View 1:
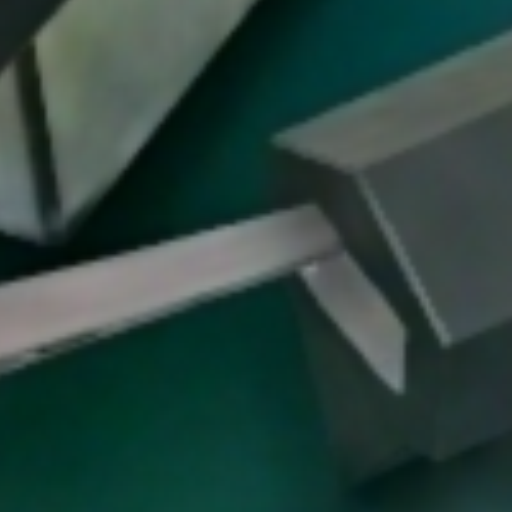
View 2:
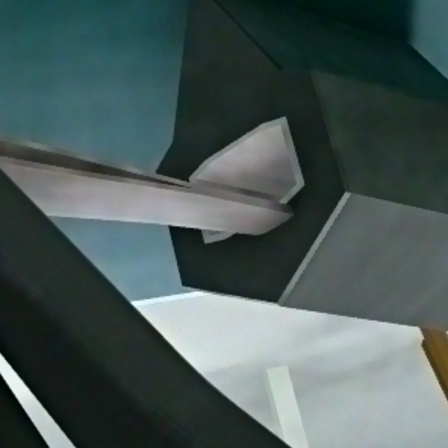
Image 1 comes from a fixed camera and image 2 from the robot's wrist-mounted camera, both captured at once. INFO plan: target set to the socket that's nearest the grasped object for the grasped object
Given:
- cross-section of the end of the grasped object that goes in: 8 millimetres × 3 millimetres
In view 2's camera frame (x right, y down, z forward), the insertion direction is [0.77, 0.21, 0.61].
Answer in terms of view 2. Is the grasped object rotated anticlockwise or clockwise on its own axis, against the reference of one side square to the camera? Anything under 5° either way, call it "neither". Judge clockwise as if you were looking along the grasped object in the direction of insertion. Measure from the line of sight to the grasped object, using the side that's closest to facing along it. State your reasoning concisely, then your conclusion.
Across its leading end, its midline runs from (271, 213) to (276, 226)
Square to the camera, that would run from (274, 212) to (272, 227)
So it's rolled about 33° anticlockwise
Final answer: Anticlockwise
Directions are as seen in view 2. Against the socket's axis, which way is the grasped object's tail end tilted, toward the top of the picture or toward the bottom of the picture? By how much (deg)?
1° down
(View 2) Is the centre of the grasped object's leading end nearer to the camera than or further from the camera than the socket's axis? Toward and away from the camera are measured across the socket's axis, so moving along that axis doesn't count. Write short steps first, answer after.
View 2: leading end at (273, 220), socket at (244, 181)
View 1: leading end at (328, 228), socket at (349, 298)
Let g be the gap along the axis, d the offset away from view 2's camera, and s the offset downward in view 2
s ≈ 3.5 mm
In view 2 it looks -3.9 mm out along the axis: 0.69 g + 0.72 d - 0.01 s = -3.9
In view 1 it looks -5.7 mm across the axis (down is positive): 1.0 d - 0.03 s = -5.7
Solving: g = 0.2 mm, d = -5.6 mm
Final answer: Nearer
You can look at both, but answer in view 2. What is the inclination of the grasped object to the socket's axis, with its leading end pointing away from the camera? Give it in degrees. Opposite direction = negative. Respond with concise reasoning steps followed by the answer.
If it were straight, the grasped object would be seen about 43° from end-on
It's seen about 36° from end-on
Its tail end leans 43 - 36 = 7° nearer to the camera, so its leading end points further from the camera
Final answer: 7
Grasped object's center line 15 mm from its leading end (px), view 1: (149, 282)
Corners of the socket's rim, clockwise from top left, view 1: (304, 210), (398, 320), (394, 388), (304, 279)
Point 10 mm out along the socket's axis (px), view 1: (237, 348)
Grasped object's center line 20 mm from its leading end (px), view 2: (155, 200)
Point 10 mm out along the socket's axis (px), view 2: (180, 167)
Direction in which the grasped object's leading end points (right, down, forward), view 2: [0.69, 0.18, 0.70]
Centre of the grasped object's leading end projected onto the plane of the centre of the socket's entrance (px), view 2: (275, 220)
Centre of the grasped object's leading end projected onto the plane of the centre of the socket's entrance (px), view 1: (332, 227)
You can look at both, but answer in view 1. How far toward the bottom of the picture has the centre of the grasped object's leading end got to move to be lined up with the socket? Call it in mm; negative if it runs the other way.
5.8
